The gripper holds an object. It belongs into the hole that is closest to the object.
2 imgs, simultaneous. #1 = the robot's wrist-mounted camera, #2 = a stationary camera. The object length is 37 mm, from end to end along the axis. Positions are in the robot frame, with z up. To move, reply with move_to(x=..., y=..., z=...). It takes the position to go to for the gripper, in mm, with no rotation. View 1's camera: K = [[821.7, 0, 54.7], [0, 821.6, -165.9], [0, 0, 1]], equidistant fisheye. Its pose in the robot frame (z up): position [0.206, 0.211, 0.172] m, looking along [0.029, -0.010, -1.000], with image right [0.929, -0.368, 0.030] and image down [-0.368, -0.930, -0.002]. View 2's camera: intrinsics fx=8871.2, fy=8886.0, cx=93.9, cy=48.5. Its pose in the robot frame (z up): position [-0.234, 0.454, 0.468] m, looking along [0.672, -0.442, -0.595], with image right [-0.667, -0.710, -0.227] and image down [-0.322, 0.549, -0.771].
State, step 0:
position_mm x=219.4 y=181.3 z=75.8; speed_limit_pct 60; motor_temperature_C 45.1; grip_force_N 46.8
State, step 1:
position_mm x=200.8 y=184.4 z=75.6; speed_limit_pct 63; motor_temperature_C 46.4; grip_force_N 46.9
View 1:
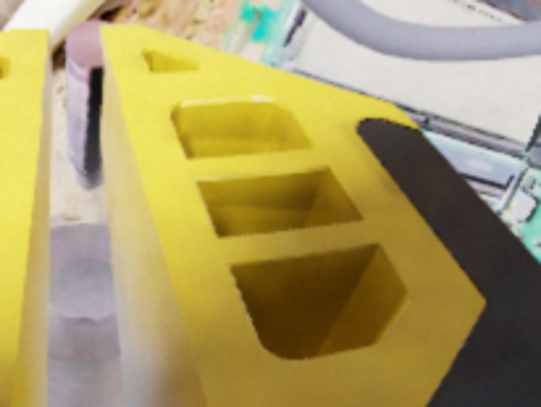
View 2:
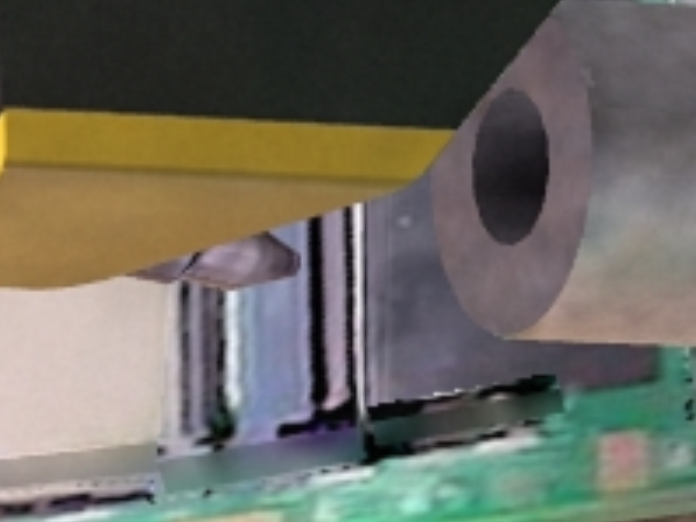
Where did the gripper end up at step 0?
x=219.4 y=181.3 z=75.8
